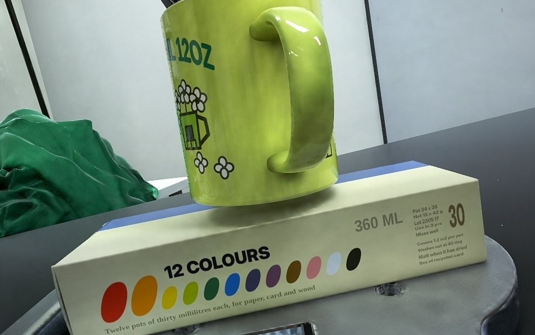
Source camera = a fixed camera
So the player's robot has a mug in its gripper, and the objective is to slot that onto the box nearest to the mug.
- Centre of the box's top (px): [267, 202]
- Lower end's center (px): [265, 187]
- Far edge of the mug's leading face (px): [263, 176]
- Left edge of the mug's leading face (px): [192, 197]
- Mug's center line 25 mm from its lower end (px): [259, 144]
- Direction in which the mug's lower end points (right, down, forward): [0.13, 0.98, 0.13]
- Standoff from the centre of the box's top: 8 mm
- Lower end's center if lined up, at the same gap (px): [264, 188]
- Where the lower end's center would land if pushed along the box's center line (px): [268, 201]

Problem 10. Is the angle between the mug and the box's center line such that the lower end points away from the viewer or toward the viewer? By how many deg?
Toward, 1°

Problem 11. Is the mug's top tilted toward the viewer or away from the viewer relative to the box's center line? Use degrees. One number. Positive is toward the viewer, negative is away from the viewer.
-1

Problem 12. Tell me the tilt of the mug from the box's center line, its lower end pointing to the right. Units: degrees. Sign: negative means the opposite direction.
-3

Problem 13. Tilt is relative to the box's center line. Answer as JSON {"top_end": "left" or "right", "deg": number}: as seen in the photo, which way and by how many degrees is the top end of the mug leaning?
{"top_end": "right", "deg": 3}

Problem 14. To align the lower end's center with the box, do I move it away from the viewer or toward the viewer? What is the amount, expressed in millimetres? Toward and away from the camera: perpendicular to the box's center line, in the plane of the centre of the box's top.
Can't tell exactly from this view: somewhere between 8 mm toward and 2 mm away. A closer look or another angle would help.
